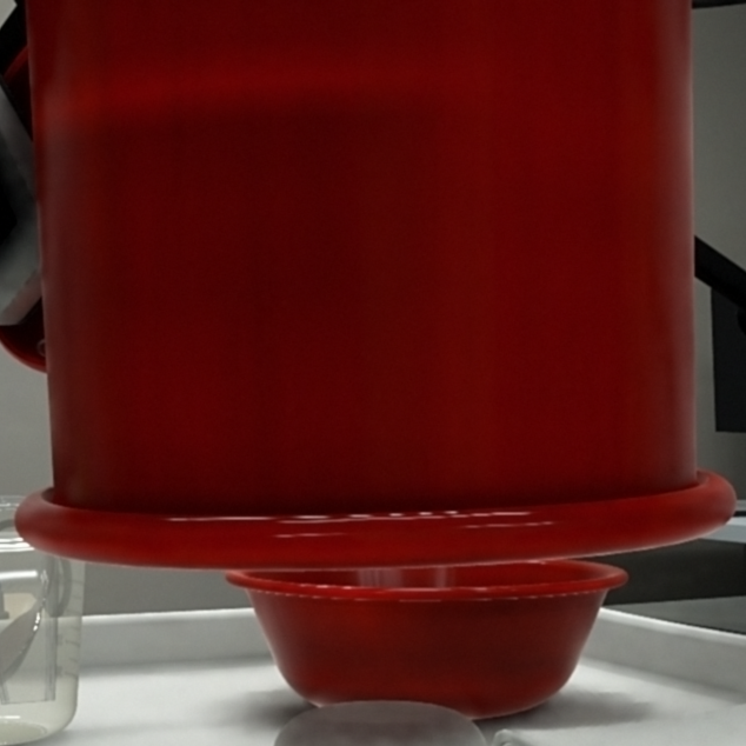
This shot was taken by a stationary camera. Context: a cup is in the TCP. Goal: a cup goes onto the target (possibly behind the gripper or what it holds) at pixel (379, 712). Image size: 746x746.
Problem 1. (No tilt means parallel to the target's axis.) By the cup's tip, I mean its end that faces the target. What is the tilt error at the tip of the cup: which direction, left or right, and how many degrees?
Right, 2°

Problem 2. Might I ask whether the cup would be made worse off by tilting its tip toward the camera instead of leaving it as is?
No

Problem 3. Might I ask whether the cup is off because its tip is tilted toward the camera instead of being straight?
No
